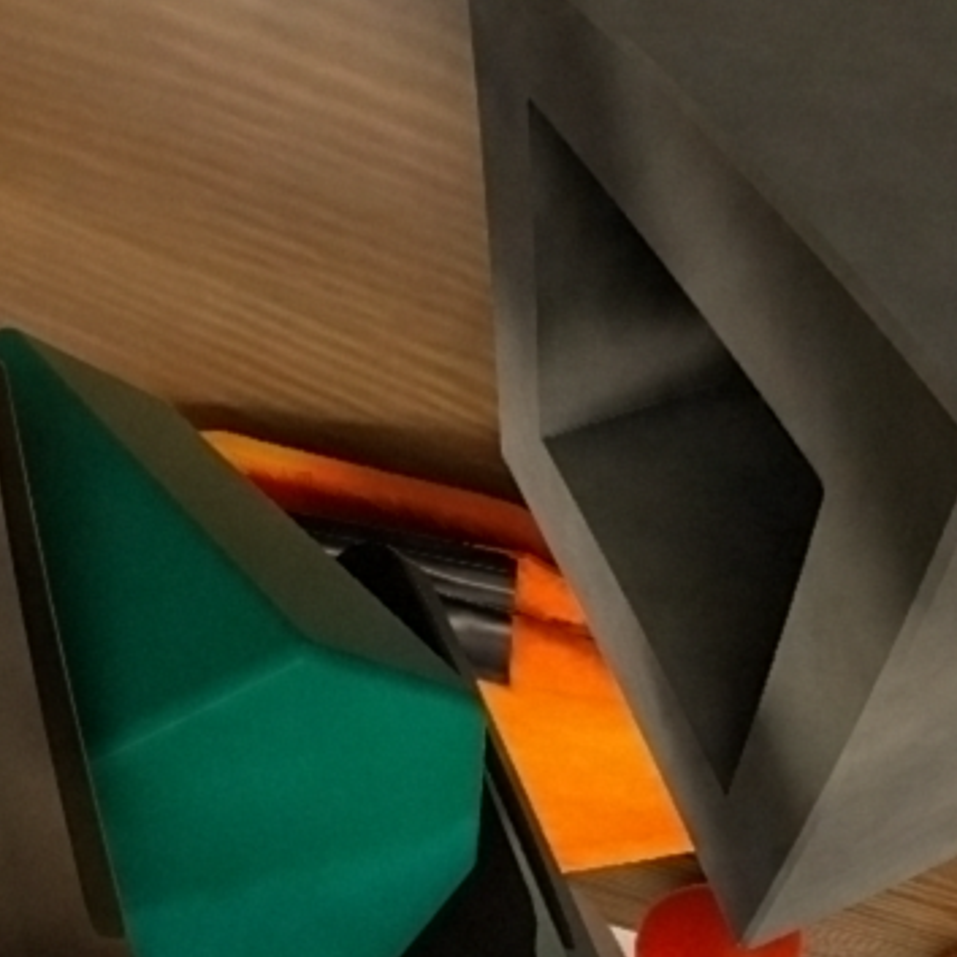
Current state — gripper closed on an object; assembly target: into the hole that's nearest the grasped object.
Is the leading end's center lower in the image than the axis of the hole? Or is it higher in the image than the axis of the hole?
Lower

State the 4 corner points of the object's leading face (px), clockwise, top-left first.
[162, 382], [494, 686], [479, 878], [192, 564]

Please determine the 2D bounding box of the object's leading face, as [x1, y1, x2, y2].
[162, 382, 494, 878]

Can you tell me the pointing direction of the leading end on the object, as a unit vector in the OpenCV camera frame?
[0.85, -0.37, 0.38]

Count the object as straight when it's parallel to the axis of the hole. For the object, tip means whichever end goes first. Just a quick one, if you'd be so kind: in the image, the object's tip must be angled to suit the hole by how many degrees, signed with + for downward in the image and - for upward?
+7°

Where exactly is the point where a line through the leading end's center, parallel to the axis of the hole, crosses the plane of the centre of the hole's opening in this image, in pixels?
[656, 499]

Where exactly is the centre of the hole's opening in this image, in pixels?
[640, 453]

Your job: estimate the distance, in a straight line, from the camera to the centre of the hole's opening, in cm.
8.7 cm

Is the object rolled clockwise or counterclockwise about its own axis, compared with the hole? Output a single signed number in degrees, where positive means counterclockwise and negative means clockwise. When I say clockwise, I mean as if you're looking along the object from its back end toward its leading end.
10

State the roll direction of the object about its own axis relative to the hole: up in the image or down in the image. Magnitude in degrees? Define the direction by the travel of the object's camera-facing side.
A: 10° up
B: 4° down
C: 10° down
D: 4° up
A

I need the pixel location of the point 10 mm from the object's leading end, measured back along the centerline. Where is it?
[183, 671]

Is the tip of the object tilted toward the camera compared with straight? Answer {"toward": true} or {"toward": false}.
{"toward": false}

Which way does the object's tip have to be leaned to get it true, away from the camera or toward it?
Toward

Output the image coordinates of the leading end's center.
[308, 611]

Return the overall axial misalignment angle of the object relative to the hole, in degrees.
22
